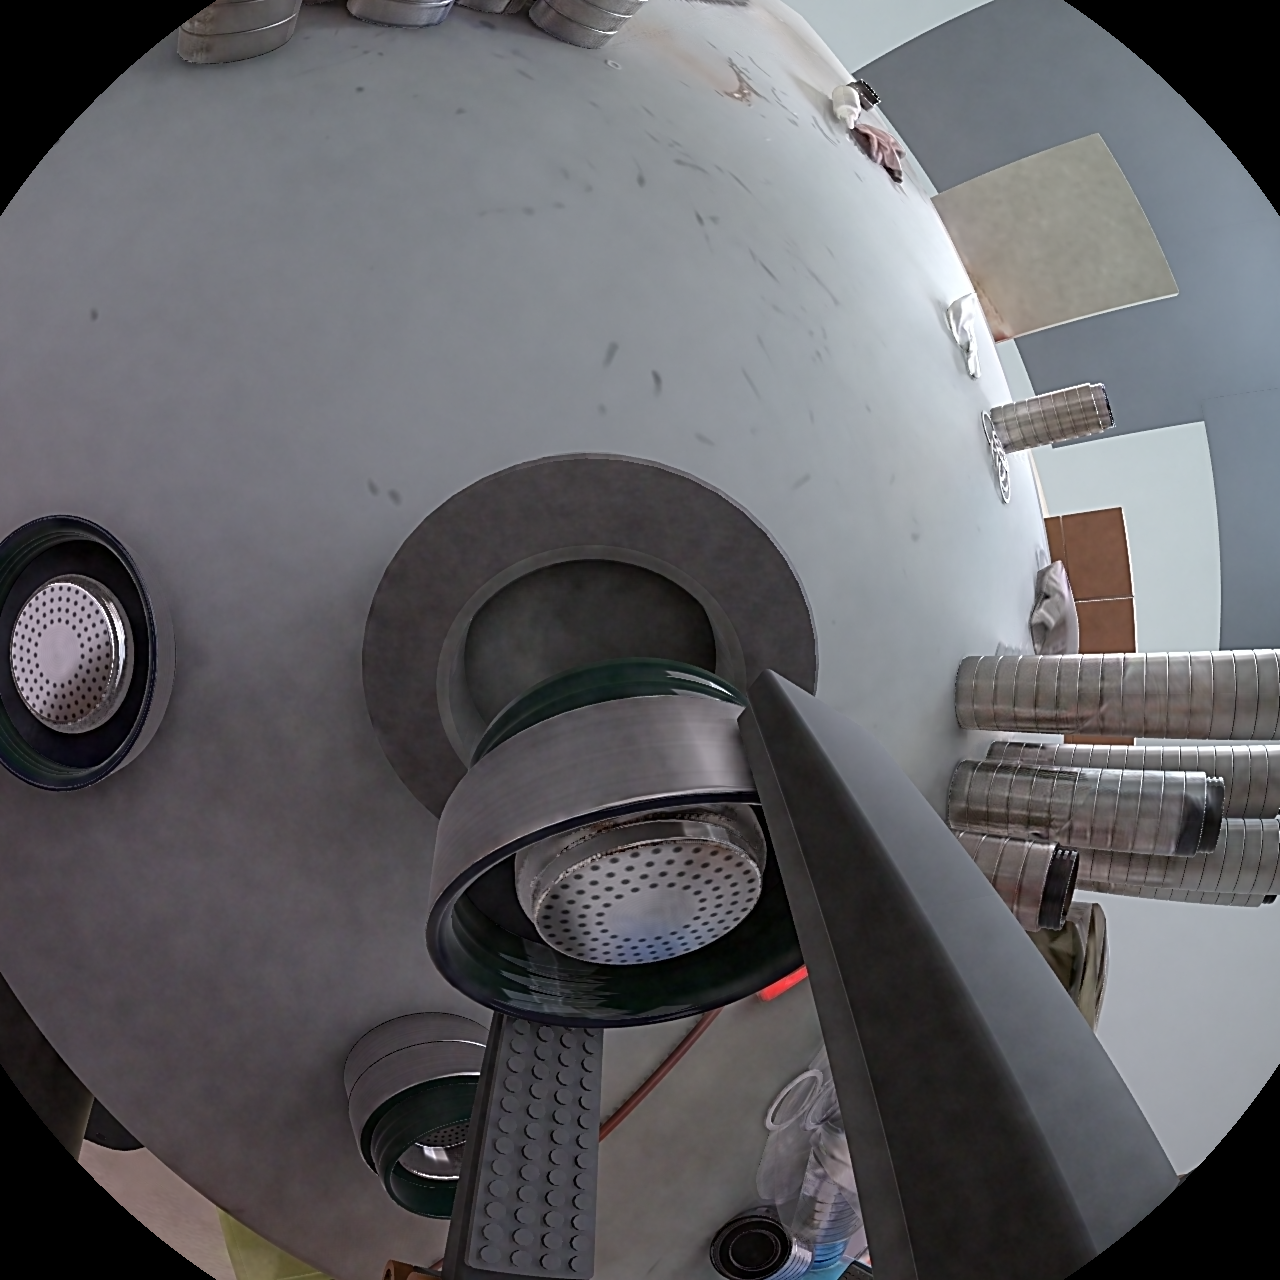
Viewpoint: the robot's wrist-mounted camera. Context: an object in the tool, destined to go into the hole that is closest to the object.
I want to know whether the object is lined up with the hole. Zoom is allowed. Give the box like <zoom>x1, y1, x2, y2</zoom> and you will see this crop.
<zoom>270, 440, 930, 1100</zoom>
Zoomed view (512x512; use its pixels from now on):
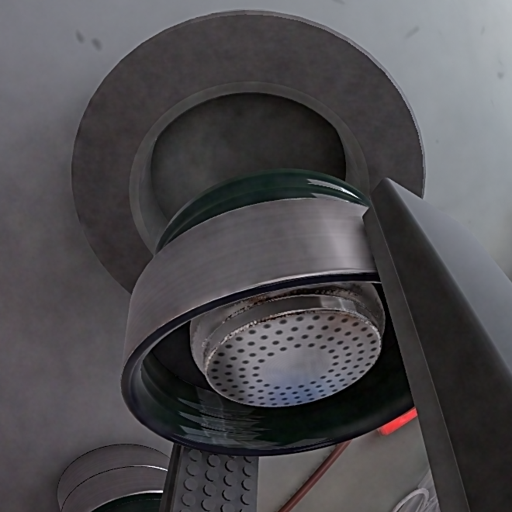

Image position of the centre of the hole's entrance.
[250, 203]

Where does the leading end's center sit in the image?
[274, 268]

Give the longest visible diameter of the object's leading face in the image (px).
231 px

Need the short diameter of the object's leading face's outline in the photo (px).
167 px

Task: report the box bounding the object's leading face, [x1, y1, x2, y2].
[156, 167, 385, 337]

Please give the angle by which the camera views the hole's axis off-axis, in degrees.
28°

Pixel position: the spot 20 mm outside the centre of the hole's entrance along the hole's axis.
[252, 244]

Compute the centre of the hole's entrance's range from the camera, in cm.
11.2 cm

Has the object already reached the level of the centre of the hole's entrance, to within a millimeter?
no

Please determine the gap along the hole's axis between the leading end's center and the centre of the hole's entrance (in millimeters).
14.8 mm

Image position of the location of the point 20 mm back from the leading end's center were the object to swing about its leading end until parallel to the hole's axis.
[281, 323]

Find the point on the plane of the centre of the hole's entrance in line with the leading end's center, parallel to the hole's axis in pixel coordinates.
[270, 237]

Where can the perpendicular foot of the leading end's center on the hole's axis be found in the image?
[251, 232]

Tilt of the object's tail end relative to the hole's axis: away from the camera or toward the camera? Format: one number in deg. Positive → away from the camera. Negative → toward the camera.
+8

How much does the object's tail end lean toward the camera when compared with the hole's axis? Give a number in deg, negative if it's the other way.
-8

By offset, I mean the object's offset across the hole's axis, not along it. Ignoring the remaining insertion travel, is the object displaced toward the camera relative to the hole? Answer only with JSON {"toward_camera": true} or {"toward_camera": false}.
{"toward_camera": false}

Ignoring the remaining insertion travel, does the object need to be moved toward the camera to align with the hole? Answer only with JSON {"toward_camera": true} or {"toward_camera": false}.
{"toward_camera": true}

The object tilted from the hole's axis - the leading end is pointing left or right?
left

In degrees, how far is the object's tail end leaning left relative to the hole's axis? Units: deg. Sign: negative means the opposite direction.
-3
